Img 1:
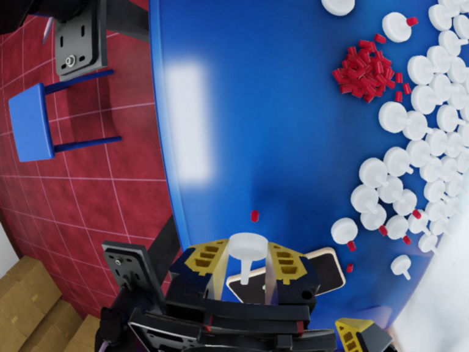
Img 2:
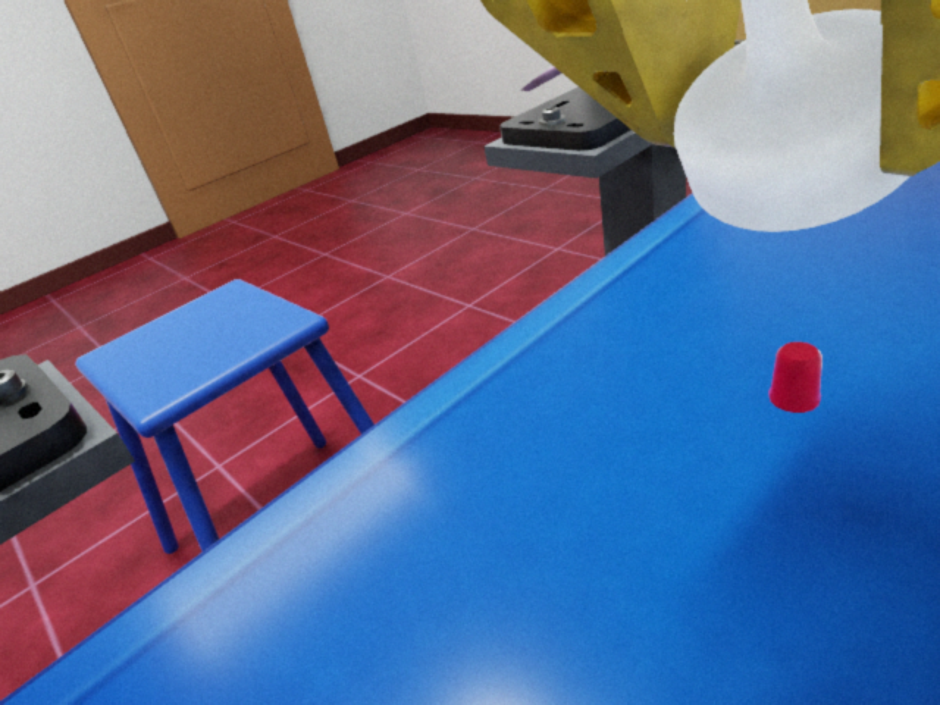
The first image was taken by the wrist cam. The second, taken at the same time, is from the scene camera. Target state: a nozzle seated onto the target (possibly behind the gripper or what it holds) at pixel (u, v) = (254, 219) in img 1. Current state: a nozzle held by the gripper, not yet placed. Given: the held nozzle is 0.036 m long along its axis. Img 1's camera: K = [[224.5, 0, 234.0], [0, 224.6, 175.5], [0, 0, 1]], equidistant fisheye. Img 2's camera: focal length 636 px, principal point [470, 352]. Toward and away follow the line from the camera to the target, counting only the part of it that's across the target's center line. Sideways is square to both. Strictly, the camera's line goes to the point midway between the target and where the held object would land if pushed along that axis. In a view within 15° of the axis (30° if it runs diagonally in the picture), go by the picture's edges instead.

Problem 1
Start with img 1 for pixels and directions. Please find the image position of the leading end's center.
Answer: [248, 241]

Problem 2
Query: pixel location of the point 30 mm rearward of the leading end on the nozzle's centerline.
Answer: [244, 276]

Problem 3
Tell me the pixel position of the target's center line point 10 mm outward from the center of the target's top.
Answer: [254, 225]

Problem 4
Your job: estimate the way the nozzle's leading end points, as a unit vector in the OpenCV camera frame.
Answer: [0.12, -0.74, 0.66]

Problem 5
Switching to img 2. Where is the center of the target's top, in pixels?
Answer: [799, 351]

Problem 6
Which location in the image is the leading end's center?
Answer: [801, 148]

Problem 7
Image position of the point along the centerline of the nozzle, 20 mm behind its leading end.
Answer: [778, 29]

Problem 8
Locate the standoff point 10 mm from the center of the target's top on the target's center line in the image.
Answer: [805, 301]

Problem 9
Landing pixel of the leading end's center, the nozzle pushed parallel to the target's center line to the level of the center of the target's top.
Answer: [782, 344]

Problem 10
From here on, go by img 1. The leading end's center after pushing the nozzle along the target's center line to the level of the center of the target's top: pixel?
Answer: [251, 218]

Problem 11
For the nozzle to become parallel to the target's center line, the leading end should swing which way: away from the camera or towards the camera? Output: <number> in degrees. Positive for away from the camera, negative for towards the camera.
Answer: 26.2

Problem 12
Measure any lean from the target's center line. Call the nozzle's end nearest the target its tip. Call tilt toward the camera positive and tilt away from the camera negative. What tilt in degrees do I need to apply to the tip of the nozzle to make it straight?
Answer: -26.2°
